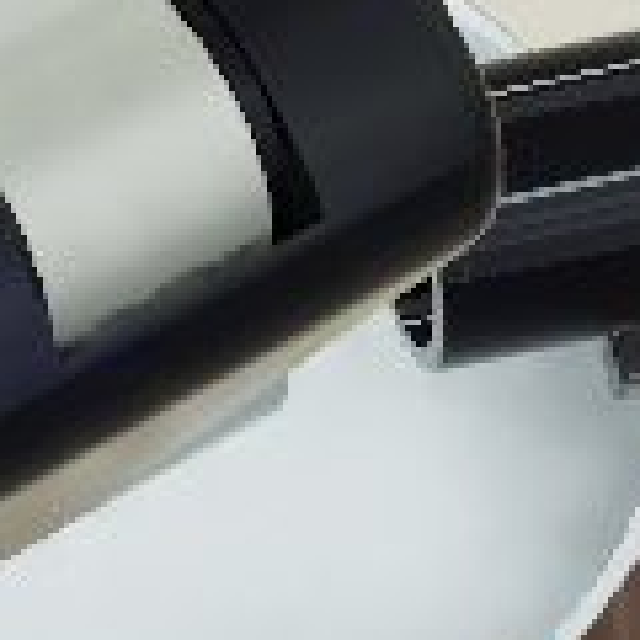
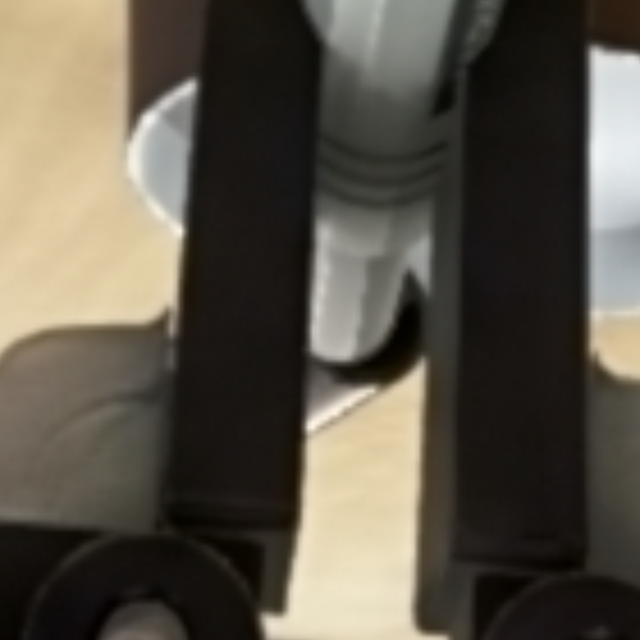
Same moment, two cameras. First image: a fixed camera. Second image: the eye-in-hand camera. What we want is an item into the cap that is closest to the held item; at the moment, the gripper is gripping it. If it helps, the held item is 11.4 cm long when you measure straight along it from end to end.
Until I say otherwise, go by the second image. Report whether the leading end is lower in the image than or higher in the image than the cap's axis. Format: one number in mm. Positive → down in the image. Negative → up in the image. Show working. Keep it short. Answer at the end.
Leading end at (338, 308), cap at (366, 311)
Gap along the axis ≈ 9.7 mm
Pushed straight in, it lands at (296, 340)
Its miss has a component of 35.4 px down in the image
Scale that way ≈ 11.32 px/mm
Offset = 35.4 / 11.32 = 3.1 mm
So: 3.1
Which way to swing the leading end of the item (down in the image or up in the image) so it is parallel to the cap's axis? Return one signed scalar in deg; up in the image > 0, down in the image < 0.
4
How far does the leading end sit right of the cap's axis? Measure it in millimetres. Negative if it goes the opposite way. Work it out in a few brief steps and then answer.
Leading end at (338, 308), cap at (366, 311)
Gap along the axis ≈ 9.7 mm
Pushed straight in, it lands at (296, 340)
Its miss has a component of 72.1 px left
Scale that way ≈ 10.72 px/mm
Offset = 72.1 / 10.72 = 6.7 mm
So: -6.7
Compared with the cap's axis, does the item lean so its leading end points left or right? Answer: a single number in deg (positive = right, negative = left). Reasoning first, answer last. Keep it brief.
Leading end at (338, 308)
50 mm back along its center line: (394, 22)
If it were straight, that would be at (636, 86)
The difference has a component of 222.6 px left
At about 14.51 px/mm, that's 222.6 / 14.51 = 15.3 mm
Its tail end leans asin(15.3 / 50) = 18° that way, so its leading end points right
So: 18
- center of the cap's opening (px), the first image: (399, 232)
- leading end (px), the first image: (227, 320)
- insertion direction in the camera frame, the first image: [0.96, -0.21, 0.17]
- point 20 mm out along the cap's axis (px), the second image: (463, 242)
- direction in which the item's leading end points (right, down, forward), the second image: [-0.01, 0.55, 0.84]
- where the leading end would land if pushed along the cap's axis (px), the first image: (444, 273)
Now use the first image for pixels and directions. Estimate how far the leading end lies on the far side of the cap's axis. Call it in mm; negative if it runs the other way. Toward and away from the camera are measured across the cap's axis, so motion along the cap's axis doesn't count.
-7.1
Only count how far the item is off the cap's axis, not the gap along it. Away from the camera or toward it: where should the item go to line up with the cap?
Away from it
